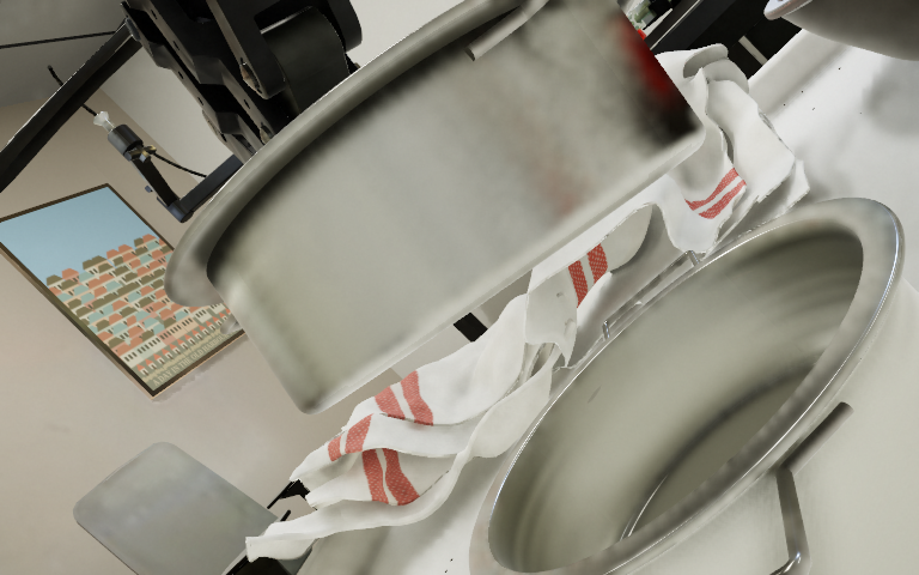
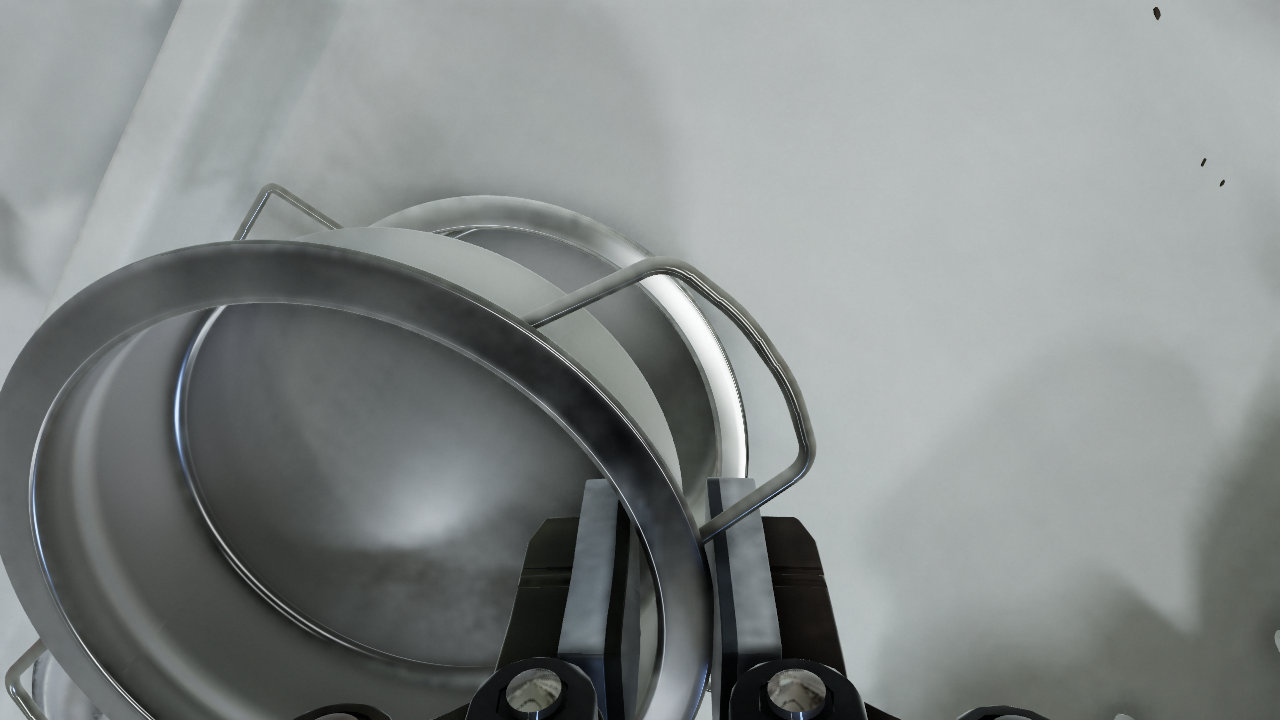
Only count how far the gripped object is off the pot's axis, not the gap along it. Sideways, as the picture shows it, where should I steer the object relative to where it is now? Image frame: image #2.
Further right
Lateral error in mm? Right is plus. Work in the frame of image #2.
-2.0 mm
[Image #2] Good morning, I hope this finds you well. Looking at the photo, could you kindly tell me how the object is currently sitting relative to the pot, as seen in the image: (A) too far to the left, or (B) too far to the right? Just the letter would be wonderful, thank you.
A
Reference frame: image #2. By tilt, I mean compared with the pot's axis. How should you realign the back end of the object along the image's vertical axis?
Tilt it up
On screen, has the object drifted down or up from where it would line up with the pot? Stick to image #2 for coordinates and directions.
Up
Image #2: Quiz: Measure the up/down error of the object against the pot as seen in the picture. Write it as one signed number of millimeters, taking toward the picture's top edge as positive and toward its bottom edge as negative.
+7.1 mm
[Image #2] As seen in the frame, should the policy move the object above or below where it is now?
Below
